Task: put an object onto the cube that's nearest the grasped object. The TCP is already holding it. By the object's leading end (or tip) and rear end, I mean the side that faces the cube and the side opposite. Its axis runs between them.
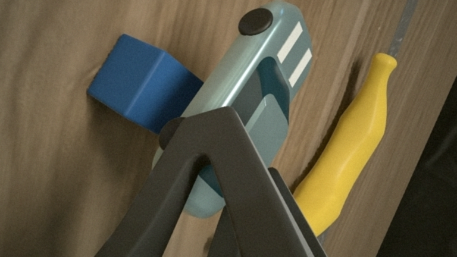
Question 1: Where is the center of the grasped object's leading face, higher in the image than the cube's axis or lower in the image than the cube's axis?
higher
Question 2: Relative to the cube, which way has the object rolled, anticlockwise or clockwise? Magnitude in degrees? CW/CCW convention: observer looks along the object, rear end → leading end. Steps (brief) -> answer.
Across its leading end, its midline runs from (182, 165) to (263, 45)
Matched to the cube, that would run from (191, 171) to (257, 35)
So it's rolled about 12° clockwise
=> 12° clockwise
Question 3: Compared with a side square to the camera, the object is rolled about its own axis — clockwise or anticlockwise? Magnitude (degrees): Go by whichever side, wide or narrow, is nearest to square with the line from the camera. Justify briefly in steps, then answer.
Across its leading end, its midline runs from (182, 165) to (263, 45)
Square to the camera, that would run from (202, 174) to (248, 27)
So it's rolled about 25° clockwise
=> 25° clockwise
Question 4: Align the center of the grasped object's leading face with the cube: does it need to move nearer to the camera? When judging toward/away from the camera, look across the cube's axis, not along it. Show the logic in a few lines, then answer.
Leading end at (225, 101), cube at (168, 99)
Gap along the axis ≈ 19.5 mm
Pushed straight on, it lands at (186, 83)
Its miss has a component of 8.8 px further from the camera
Scale that way ≈ 2.08 px/mm
Offset = 8.8 / 2.08 = 4.2 mm
=> yes
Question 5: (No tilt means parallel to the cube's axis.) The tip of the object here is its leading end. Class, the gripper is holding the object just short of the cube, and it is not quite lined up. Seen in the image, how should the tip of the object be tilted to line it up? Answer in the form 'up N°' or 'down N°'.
up 6°
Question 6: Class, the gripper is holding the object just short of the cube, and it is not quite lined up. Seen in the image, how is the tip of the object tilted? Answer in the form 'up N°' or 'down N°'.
down 6°
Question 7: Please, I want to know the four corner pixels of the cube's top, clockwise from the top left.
(164, 48), (207, 83), (172, 143), (122, 118)
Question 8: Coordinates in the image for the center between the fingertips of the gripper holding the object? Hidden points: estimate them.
(235, 145)
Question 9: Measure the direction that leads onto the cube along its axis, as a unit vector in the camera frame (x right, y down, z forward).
[-0.71, -0.38, 0.60]
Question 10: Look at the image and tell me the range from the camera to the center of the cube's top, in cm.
13.7 cm
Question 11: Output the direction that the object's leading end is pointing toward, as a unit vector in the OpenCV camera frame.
[-0.75, -0.28, 0.60]
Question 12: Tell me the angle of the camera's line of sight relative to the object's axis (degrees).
51
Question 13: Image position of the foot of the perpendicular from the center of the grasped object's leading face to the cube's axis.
(206, 119)
